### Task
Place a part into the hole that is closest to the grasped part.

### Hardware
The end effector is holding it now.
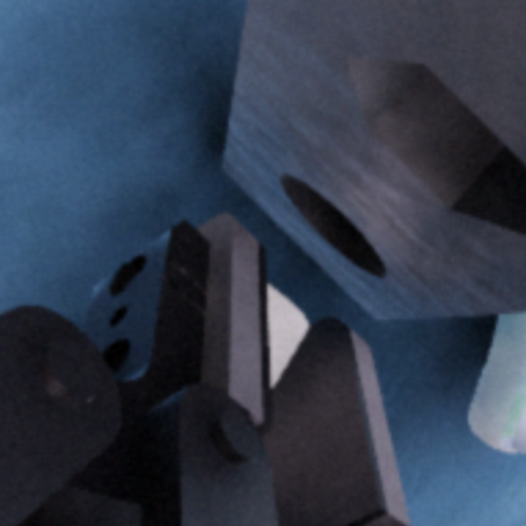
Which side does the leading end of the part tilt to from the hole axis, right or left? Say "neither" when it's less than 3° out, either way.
left

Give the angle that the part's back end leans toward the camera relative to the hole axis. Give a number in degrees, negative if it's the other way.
6
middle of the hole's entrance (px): [332, 227]
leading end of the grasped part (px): [266, 295]
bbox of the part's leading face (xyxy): [223, 261, 311, 327]
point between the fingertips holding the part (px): [247, 343]
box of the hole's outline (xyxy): [279, 174, 387, 277]
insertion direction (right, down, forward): [0.68, -0.68, 0.28]
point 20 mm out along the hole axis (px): [235, 326]
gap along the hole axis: 13.4 mm
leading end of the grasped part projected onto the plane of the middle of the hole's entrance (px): [328, 231]
